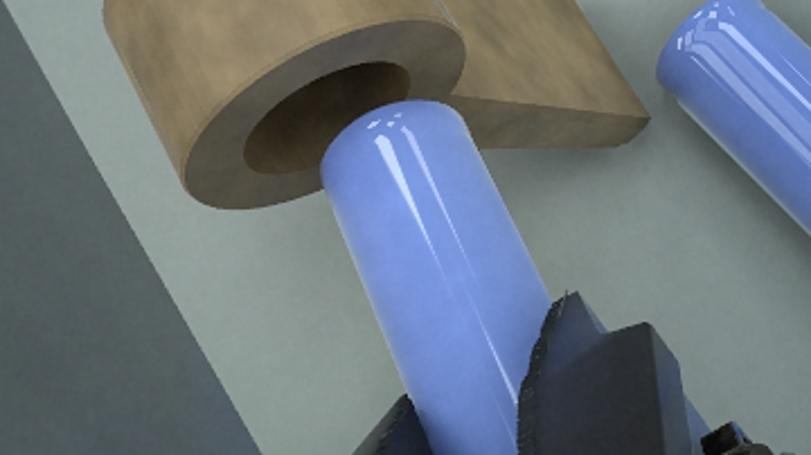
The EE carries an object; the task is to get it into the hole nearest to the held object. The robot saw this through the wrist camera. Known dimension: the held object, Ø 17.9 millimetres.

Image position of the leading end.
(390, 148)

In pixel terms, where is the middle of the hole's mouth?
(327, 119)

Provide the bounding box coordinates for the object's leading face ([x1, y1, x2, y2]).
[317, 94, 463, 199]

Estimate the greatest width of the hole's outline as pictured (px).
186 px

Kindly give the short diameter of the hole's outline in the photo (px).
78 px

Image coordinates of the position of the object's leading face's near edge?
(369, 105)

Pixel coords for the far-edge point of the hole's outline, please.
(346, 151)

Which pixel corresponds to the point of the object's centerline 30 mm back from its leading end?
(484, 357)

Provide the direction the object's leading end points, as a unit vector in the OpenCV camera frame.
[-0.31, -0.72, 0.62]

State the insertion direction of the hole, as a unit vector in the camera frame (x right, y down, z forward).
[-0.44, -0.79, 0.43]

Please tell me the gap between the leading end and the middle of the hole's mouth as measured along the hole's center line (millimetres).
5.7 mm

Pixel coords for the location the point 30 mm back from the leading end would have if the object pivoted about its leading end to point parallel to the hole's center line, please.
(516, 369)

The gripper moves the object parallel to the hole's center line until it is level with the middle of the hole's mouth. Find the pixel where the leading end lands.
(368, 109)

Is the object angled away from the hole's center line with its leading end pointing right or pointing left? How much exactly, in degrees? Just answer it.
right, 4°

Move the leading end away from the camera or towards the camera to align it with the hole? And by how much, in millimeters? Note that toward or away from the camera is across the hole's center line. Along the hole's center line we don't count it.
towards, 3.0 mm

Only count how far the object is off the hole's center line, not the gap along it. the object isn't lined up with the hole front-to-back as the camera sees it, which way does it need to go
forward, toward the camera

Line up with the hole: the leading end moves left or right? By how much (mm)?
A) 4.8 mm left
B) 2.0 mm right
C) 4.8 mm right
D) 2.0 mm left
A

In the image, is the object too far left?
No

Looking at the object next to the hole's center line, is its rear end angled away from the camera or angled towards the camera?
towards

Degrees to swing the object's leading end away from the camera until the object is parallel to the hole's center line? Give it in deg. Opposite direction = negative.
-14
